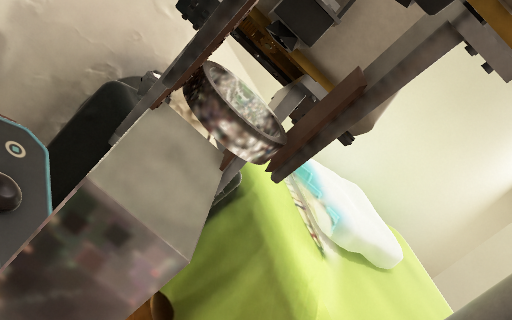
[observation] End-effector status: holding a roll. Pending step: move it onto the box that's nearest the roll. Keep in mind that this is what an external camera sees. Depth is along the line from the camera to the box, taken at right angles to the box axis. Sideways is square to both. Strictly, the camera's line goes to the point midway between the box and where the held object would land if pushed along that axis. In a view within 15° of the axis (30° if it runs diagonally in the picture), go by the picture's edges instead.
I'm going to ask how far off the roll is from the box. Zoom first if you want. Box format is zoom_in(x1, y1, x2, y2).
zoom_in(60, 10, 370, 320)
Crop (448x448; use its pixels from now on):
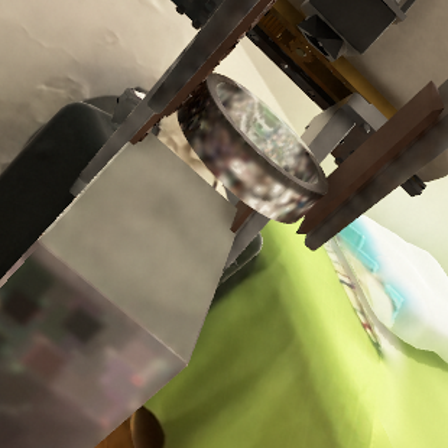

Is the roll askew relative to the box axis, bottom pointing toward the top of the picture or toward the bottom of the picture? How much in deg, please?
Down, 1.1 degrees

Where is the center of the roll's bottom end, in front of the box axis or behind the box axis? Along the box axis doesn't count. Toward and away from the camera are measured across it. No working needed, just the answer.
In front

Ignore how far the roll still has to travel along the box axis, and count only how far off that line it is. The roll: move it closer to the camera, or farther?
Farther

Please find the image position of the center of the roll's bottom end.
(239, 162)

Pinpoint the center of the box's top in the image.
(164, 222)

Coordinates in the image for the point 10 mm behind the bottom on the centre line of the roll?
(264, 137)

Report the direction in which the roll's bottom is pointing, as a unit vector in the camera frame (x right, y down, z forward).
[-0.68, 0.66, 0.31]

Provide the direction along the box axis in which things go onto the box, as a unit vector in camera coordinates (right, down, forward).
[-0.69, 0.64, 0.32]

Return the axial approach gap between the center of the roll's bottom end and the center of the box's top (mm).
31.3 mm

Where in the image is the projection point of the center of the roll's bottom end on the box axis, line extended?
(236, 150)

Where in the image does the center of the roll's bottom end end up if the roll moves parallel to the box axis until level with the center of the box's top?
(165, 236)
